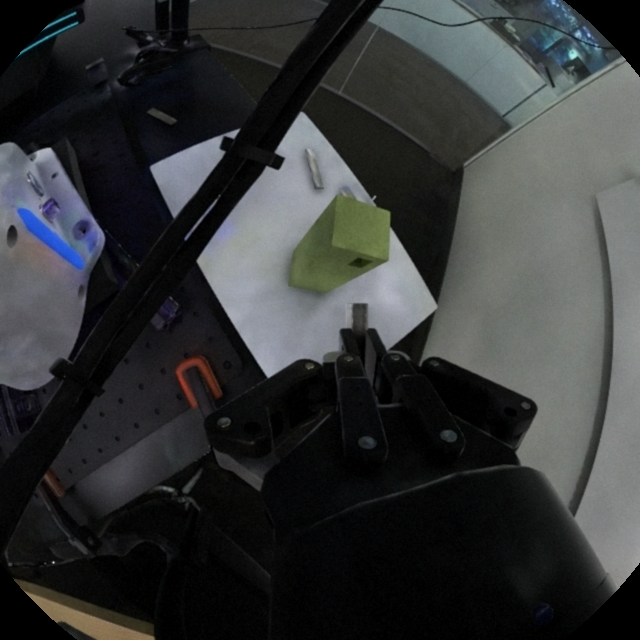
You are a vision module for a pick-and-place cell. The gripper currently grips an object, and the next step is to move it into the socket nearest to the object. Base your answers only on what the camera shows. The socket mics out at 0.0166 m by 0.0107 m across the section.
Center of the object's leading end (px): [356, 303]
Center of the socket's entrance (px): [359, 263]
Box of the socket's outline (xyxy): [346, 257, 373, 268]
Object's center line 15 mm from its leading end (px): [356, 327]
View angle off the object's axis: 88°
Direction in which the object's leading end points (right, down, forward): [0.01, -1.00, -0.02]
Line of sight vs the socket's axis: 69°
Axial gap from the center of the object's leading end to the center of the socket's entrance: 26.5 mm
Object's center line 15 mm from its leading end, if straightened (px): [354, 327]
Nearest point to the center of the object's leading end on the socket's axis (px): [356, 303]
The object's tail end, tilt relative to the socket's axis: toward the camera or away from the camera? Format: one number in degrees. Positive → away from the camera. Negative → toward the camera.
10
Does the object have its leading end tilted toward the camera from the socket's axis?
Yes
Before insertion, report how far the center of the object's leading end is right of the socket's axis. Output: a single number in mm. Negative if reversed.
0.0
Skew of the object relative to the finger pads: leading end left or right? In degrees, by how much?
0°
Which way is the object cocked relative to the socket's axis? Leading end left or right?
Left
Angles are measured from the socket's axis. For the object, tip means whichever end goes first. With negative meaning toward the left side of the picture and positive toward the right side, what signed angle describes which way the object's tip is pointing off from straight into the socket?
-5°
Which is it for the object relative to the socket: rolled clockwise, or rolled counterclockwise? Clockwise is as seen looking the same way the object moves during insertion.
Counterclockwise
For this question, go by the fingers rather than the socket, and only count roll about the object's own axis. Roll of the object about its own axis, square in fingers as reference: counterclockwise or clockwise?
Clockwise
